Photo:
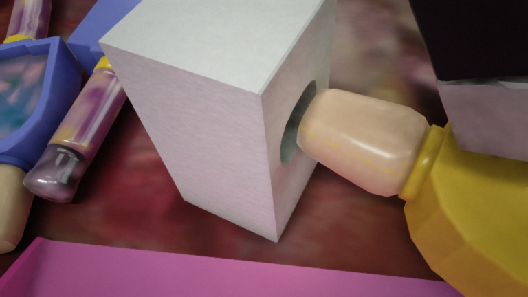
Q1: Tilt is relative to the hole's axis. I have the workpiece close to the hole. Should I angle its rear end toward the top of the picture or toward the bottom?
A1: Top
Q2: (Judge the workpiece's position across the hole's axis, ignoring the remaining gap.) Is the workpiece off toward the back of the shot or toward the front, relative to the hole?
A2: Toward the back
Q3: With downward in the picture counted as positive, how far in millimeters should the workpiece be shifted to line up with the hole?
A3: +3.4 mm
